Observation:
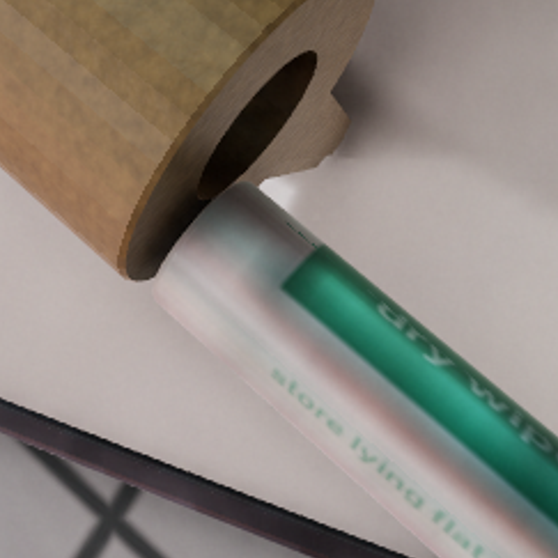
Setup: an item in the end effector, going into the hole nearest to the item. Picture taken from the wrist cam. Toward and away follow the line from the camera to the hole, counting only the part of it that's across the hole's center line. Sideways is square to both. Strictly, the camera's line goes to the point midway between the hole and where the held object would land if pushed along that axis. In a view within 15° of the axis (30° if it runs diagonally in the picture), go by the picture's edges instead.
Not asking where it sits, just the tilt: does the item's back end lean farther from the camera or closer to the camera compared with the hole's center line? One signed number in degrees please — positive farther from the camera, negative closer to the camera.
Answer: 0

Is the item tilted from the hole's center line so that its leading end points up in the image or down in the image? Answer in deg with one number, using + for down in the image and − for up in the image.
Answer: 0

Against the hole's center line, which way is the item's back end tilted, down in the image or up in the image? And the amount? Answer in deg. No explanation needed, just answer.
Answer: 0°

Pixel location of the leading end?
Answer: [196, 233]

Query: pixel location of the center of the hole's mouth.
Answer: [259, 125]

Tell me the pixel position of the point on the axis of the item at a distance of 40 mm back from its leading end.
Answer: [519, 513]

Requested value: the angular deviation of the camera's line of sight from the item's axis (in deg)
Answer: 78°

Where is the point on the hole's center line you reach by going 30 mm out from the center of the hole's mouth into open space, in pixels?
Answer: [498, 319]

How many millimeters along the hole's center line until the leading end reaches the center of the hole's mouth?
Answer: 1.4 mm

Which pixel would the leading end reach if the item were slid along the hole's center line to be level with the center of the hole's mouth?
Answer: [185, 224]
